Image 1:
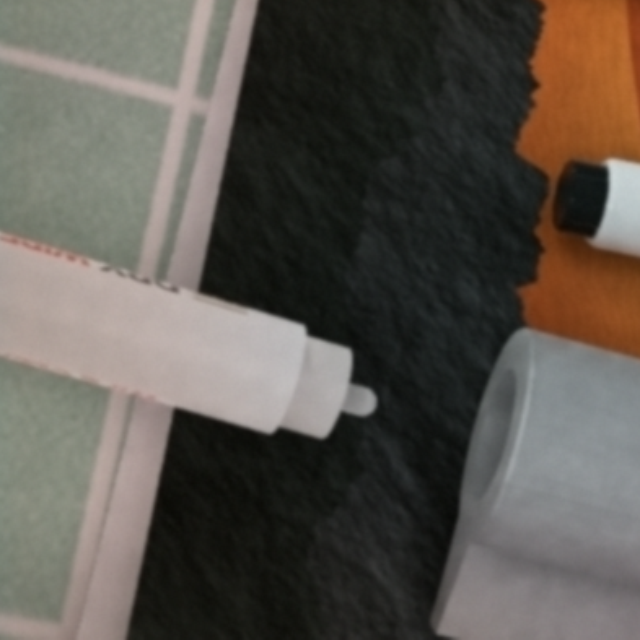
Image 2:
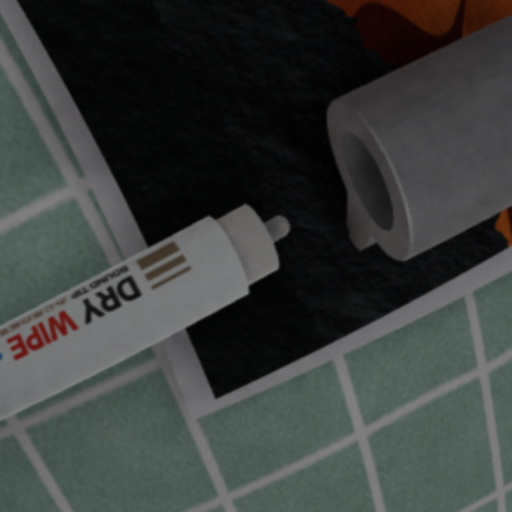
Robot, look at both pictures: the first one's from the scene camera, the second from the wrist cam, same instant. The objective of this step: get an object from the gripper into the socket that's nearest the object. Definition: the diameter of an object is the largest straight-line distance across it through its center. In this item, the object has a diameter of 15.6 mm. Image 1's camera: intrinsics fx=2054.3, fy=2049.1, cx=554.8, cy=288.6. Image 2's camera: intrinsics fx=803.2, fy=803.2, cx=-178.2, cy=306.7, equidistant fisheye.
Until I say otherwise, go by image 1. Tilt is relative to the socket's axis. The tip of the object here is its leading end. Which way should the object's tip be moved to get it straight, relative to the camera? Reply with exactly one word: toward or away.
toward
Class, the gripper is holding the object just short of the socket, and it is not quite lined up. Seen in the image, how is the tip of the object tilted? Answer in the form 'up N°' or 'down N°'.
down 1.9°
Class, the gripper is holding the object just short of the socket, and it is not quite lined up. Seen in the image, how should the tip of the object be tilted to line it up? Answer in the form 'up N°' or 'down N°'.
up 1.9°
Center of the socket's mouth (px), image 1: (493, 434)
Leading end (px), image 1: (375, 405)
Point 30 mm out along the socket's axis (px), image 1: (288, 380)
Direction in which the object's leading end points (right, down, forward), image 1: [0.91, 0.30, 0.31]
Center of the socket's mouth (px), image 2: (367, 181)
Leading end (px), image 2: (288, 221)
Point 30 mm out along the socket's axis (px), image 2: (227, 247)
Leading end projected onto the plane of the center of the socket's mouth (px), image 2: (368, 183)
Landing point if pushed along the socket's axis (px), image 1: (493, 436)
